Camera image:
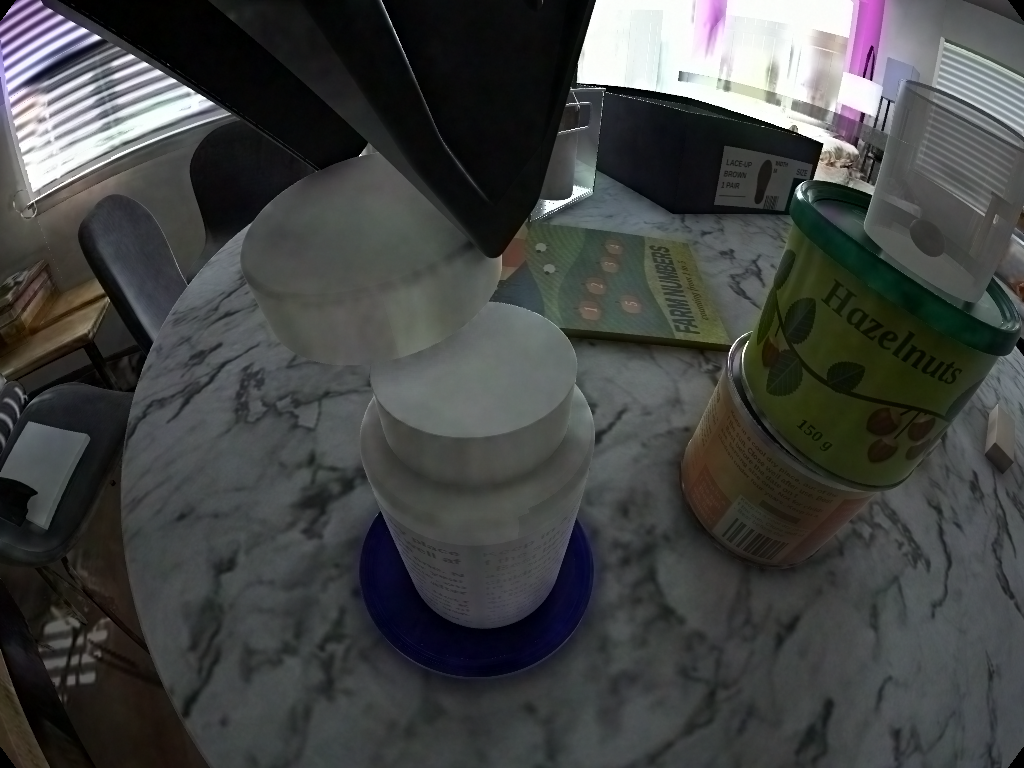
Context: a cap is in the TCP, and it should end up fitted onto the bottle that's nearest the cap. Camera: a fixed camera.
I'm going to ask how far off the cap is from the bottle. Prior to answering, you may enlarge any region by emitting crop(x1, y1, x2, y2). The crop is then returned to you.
crop(170, 0, 780, 610)
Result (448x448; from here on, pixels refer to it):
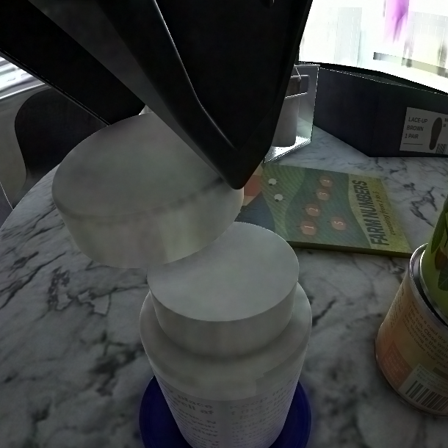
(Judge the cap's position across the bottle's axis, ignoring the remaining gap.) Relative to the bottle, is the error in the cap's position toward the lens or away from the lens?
Away from the lens
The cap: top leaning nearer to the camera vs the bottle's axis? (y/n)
yes
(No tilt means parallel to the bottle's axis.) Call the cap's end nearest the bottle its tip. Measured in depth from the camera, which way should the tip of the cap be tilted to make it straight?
Toward the camera
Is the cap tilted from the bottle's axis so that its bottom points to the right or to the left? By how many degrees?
4° right
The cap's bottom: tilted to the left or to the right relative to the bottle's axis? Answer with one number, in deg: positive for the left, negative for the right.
-4
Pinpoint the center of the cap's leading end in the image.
[154, 199]
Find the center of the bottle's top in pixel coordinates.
[222, 262]
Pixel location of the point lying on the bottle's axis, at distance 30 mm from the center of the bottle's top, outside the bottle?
[218, 152]
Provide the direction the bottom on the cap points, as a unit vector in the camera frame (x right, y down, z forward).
[-0.01, 0.57, 0.82]
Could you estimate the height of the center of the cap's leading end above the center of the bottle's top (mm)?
15
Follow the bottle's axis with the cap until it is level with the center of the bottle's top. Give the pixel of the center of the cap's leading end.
[162, 243]
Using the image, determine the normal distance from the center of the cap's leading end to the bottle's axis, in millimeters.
20
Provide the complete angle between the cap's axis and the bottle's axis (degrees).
12
